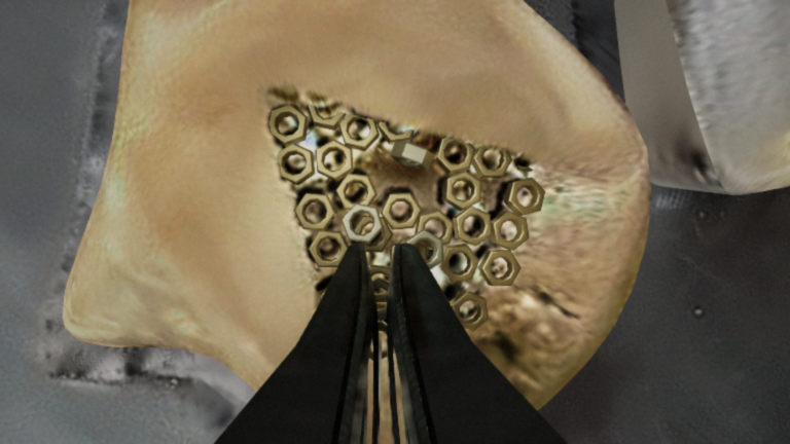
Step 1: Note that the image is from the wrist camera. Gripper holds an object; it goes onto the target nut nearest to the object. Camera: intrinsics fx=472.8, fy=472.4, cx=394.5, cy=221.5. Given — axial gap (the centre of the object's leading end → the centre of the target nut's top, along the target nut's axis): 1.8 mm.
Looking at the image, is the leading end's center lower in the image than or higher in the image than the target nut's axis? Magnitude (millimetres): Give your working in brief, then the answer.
Leading end at [379, 297], target nut at [379, 284]
Gap along the axis ≈ 1.8 mm
Pushed straight on, it lands at [378, 296]
Its miss has a component of 11.7 px toward the bottom of the picture
Scale that way ≈ 4.57 px/mm
Offset = 11.7 / 4.57 = 2.6 mm
Answer: lower, 2.6 mm
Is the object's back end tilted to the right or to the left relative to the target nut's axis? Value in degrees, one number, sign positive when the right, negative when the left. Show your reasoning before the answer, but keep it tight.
Leading end at [379, 297]
10 mm back along its center line: [379, 304]
If it were straight, that would be at [382, 304]
The difference has a component of 2.7 px to the left
At about 5.14 px/mm, that's 2.7 / 5.14 = 0.5 mm
Its back end leans asin(0.5 / 10) = 3° that way, so its leading end points to the right
Answer: -3
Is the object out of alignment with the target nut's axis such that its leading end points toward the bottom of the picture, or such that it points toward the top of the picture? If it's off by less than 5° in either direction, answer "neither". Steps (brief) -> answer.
Leading end at [379, 297]
10 mm back along its center line: [379, 304]
If it were straight, that would be at [382, 304]
The difference has a component of 0.1 px toward the top of the picture
At about 5.16 px/mm, that's 0.1 / 5.16 = 0.0 mm
Its back end leans asin(0.0 / 10) = 0° that way
Answer: neither
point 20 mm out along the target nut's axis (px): [385, 296]
